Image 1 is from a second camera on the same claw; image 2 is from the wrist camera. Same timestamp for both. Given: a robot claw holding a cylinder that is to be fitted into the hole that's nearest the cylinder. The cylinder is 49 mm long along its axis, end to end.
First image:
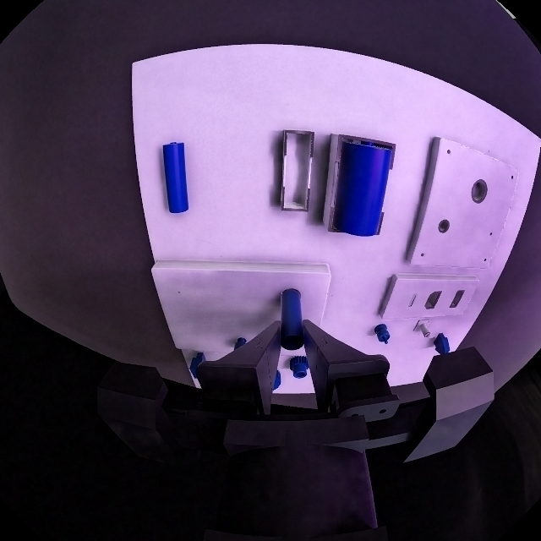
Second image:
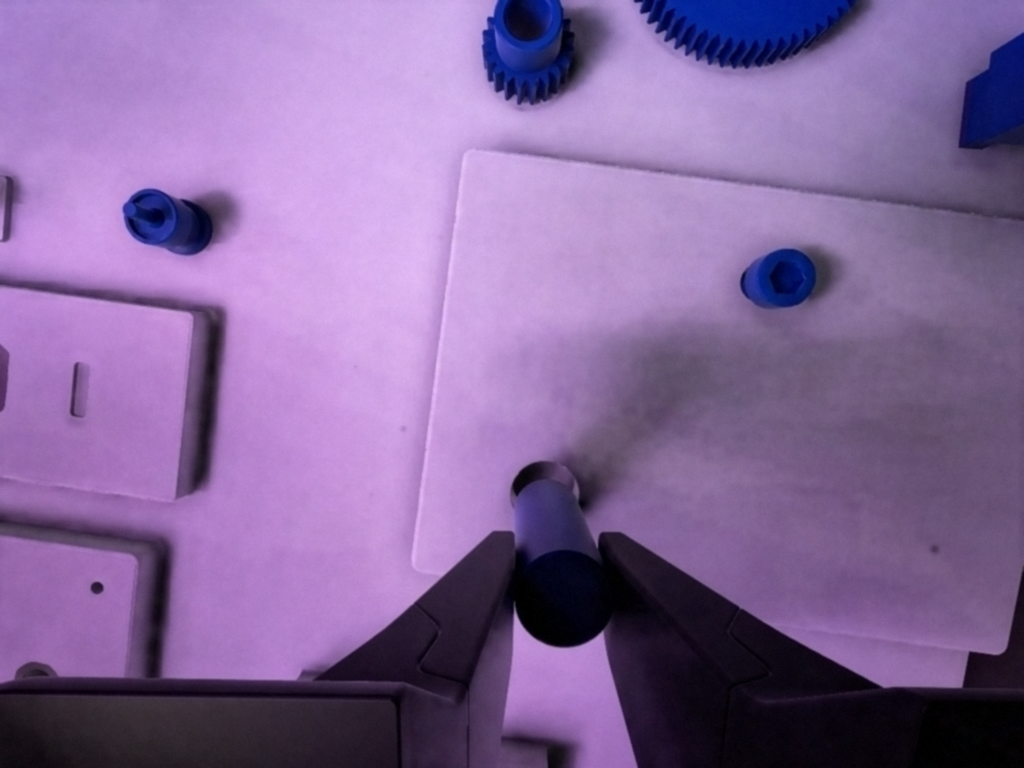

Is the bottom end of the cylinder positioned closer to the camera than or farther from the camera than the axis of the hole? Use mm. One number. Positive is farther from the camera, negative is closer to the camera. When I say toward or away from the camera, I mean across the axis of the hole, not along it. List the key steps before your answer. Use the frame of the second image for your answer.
The second image: leading end at [546, 510], hole at [544, 494]
The first image: leading end at [290, 296], hole at [290, 296]
Let g be the gap along the axis, d the offset away from the second image's camera, and s the offset to the right in the second image
s ≈ -0.1 mm
In the second image it looks 3.9 mm out along the axis: 0.25 g + 0.97 d = 3.9
In the first image it looks 0.0 mm out along the axis: 0.63 g - 0.77 d + 0.1 s = 0.0
Solving: g = 3.7 mm, d = 3.1 mm
So: 3.1

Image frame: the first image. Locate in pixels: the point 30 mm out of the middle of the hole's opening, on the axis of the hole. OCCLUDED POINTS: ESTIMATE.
[292, 322]

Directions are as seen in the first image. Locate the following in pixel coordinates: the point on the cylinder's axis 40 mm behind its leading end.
[292, 333]

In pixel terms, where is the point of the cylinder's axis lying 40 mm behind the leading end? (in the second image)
[559, 575]

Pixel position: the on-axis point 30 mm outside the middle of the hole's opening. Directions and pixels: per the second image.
[549, 533]

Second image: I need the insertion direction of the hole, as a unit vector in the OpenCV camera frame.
[0.02, -0.06, 1.00]

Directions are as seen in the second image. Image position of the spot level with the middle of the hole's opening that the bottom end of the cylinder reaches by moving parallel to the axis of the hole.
[545, 506]

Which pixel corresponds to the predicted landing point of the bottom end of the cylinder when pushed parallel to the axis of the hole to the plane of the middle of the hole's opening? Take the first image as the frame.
[290, 293]

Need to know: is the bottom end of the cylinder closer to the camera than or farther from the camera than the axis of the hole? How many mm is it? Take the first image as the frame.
closer, 3.0 mm

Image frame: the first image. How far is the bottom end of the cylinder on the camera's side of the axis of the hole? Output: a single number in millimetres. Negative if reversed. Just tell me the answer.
3.0
